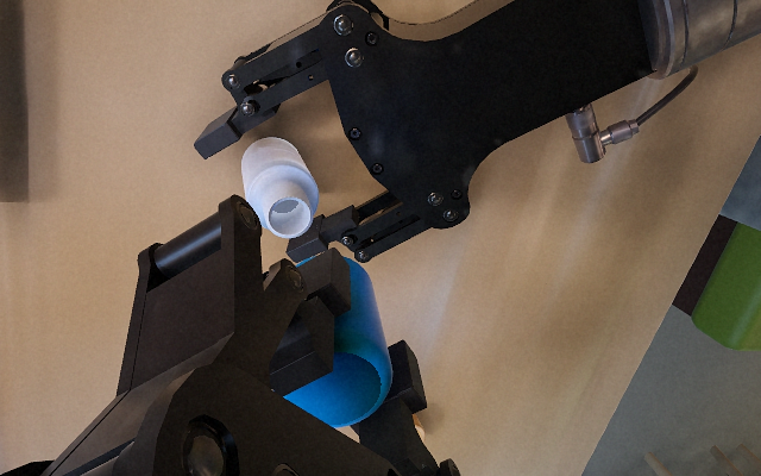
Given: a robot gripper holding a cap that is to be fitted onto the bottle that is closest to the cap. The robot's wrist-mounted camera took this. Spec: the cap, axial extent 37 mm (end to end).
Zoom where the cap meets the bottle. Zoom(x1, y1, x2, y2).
zoom(180, 176, 480, 476)
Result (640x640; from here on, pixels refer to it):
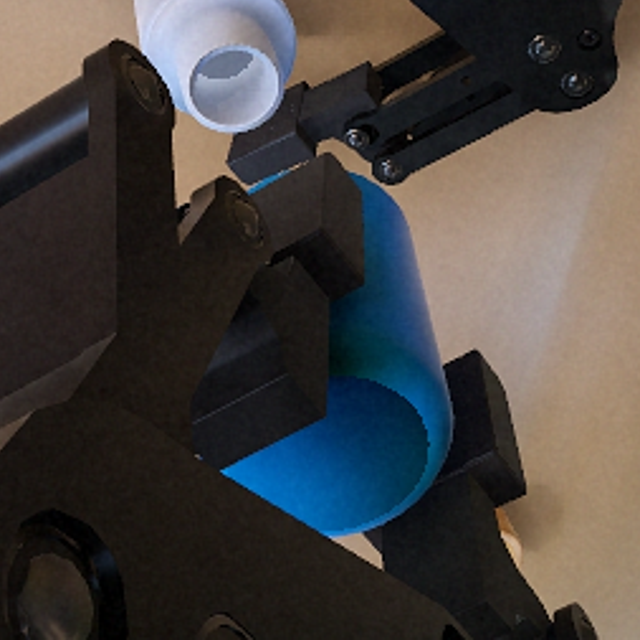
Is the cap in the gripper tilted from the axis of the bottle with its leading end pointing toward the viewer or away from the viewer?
Away
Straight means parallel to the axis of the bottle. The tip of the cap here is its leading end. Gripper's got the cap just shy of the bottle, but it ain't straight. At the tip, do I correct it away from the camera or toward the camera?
Toward
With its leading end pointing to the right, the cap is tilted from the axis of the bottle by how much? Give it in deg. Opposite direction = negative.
+9.1
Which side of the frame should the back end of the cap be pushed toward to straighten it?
Right
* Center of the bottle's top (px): (234, 86)
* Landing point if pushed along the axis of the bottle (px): (270, 139)
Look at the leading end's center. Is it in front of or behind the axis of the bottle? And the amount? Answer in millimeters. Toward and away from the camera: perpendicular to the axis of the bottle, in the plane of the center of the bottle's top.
Behind, 11 mm
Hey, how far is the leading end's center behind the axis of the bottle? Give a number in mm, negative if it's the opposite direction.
+11
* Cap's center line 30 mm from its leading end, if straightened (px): (372, 401)
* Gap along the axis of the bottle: 36 mm
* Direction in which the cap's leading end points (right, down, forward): [-0.14, -0.42, 0.90]
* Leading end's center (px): (315, 254)
